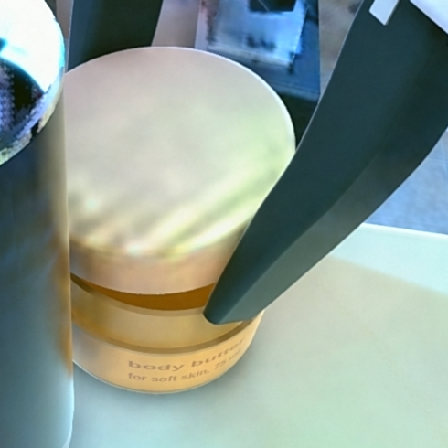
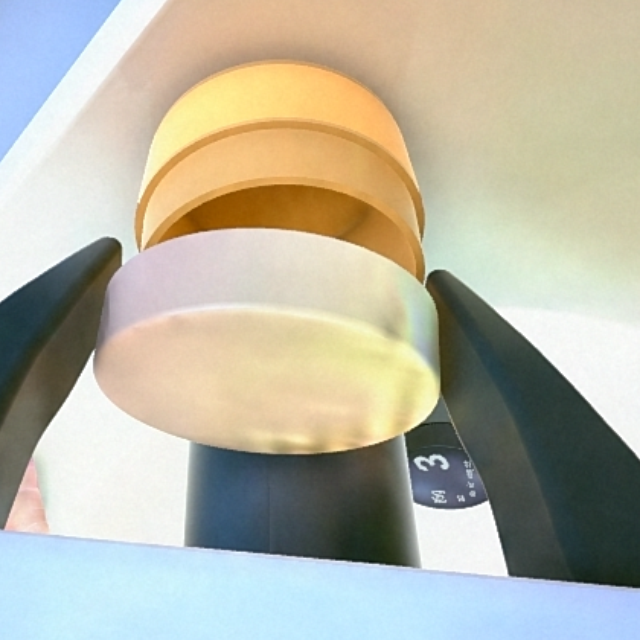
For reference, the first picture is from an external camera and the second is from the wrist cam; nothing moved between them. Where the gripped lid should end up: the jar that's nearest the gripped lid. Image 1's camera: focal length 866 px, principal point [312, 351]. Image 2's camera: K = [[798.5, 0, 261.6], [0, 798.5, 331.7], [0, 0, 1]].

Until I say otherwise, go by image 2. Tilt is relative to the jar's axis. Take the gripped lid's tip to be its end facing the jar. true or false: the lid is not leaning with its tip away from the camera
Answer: true
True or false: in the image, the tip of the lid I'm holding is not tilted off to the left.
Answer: True
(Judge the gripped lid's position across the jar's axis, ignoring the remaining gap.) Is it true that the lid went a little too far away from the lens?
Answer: No
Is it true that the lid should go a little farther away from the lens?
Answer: Yes
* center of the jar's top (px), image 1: [163, 221]
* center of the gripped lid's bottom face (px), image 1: [162, 185]
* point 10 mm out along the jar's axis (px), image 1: [166, 197]
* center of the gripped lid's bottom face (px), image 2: [270, 324]
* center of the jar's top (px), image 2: [281, 286]
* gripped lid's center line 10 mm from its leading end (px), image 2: [266, 364]
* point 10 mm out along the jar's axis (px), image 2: [282, 320]
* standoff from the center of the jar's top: 11.7 mm
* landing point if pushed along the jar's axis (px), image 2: [269, 284]
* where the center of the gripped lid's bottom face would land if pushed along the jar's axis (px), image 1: [159, 214]
